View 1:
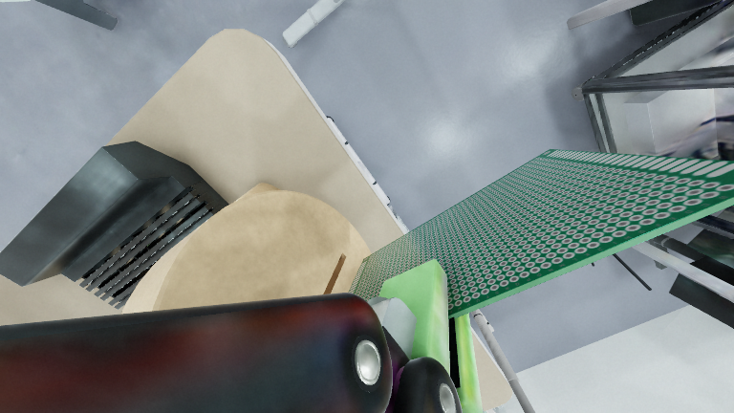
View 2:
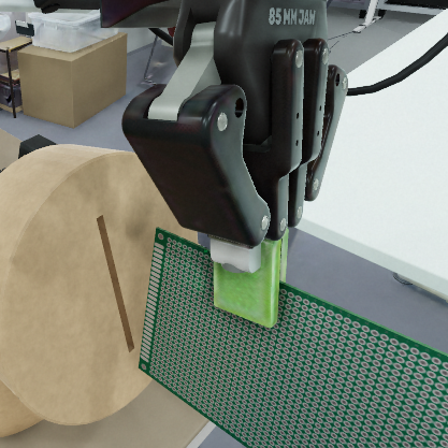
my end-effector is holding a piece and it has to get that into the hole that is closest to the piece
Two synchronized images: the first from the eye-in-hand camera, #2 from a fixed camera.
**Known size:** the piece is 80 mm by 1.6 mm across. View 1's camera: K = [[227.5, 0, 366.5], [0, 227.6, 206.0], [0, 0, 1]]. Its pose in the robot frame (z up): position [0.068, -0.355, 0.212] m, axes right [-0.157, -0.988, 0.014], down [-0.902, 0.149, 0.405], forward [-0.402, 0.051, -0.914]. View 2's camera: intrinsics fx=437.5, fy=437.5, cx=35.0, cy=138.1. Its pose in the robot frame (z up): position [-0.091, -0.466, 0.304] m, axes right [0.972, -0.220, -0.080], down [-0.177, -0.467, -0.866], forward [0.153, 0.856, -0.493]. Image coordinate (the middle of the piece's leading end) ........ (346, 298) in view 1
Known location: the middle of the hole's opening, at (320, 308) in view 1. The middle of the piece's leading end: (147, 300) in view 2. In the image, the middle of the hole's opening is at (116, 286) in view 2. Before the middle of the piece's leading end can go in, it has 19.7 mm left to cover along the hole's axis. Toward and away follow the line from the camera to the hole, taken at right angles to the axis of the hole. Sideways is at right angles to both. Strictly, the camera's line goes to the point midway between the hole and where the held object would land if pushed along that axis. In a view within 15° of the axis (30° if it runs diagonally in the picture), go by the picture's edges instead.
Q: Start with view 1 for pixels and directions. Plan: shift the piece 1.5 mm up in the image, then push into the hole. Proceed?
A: Not yet. That move goes the wrong way. Swing the piece's back end 11° down in the image and 5° toward the camera, pivoting on its leading end. Roll it 13° counterclockwise, as seen from its back end. Move the piece 1.5 mm down in the image. Then slide it straight in.
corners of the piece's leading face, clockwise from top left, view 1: (363, 259), (364, 260), (313, 376), (310, 373)
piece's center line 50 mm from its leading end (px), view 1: (432, 252)
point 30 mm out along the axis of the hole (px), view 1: (363, 297)
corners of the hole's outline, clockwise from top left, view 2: (96, 218), (102, 214), (134, 348), (129, 353)
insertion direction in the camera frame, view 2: [-0.57, -0.07, 0.82]
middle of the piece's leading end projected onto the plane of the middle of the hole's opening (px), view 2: (118, 286)
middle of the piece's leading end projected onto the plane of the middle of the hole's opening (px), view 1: (319, 305)
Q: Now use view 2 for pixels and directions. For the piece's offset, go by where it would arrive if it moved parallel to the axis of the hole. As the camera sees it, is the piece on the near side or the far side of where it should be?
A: the far side
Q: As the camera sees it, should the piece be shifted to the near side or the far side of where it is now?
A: the near side
